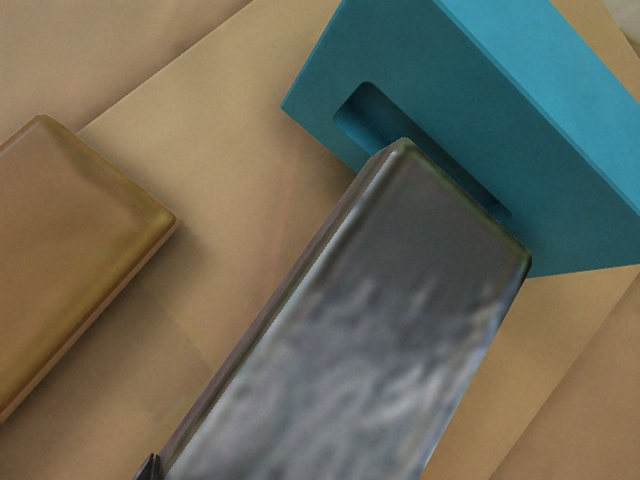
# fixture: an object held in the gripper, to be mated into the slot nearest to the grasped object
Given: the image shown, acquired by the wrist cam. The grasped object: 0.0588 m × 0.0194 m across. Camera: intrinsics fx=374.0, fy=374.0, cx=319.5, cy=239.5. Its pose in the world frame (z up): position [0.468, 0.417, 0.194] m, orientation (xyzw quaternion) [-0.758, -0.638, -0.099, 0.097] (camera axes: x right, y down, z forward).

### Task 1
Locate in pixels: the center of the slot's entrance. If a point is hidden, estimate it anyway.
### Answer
(420, 166)
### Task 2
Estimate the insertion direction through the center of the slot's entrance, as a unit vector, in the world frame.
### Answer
[-0.67, 0.71, -0.24]
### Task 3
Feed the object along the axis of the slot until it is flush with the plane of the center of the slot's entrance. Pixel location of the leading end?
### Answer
(460, 191)
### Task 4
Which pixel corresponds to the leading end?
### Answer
(456, 200)
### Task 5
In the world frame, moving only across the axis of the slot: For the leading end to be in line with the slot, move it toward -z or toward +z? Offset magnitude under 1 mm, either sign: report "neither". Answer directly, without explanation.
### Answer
-z
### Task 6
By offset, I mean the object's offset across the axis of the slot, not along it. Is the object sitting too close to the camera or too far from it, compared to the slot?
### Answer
Too far
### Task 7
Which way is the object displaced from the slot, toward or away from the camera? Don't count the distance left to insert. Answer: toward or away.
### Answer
away
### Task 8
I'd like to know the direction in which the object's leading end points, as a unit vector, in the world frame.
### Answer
[-0.68, 0.73, -0.05]
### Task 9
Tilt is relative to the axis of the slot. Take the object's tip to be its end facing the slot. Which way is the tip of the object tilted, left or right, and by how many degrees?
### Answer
Right, 5 degrees
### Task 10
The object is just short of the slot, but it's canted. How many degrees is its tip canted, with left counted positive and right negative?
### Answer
-5°
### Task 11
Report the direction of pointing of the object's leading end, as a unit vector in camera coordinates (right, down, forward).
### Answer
[0.56, -0.79, 0.23]
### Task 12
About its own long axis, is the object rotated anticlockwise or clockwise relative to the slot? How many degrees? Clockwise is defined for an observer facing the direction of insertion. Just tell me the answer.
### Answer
1° clockwise
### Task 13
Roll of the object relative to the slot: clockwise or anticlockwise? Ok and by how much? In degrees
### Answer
1° clockwise
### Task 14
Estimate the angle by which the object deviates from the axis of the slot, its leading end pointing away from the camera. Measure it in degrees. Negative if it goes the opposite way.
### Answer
-10
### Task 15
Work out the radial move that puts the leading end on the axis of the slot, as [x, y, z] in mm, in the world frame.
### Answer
[-10.1, -10.8, -3.8]
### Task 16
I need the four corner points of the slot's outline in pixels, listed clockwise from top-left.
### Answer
(366, 77), (516, 217), (460, 234), (329, 119)
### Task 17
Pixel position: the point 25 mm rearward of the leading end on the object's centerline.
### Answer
(416, 264)
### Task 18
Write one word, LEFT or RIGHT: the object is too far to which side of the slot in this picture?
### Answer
RIGHT
